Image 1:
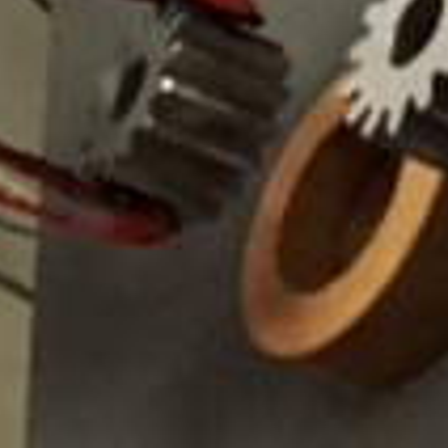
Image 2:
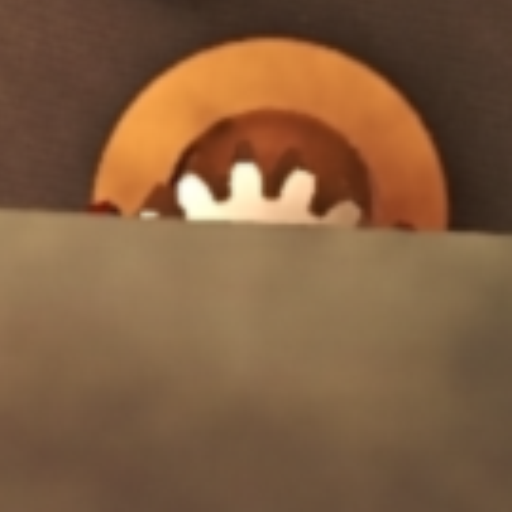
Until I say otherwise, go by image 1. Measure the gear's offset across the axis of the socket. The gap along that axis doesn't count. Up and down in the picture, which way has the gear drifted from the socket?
Up

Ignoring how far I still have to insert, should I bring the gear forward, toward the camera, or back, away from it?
I should bring it forward.
